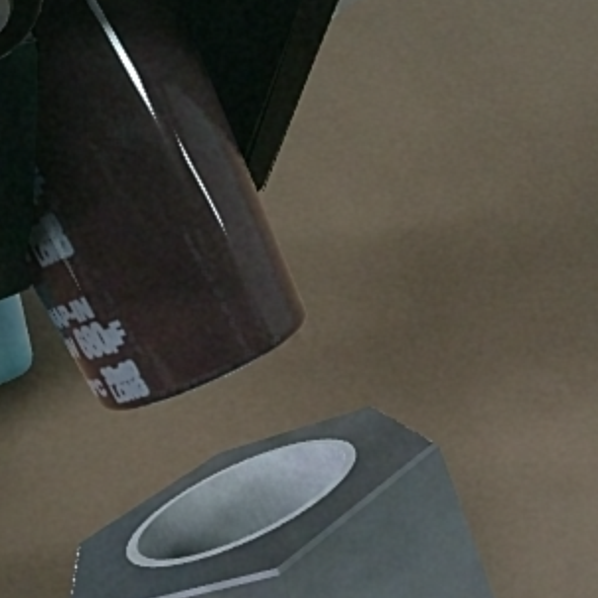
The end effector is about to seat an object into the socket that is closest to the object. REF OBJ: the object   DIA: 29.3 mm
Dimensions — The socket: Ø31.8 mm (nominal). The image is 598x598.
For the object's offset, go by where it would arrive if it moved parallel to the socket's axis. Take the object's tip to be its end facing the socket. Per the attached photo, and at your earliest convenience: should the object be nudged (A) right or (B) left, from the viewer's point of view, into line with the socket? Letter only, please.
B
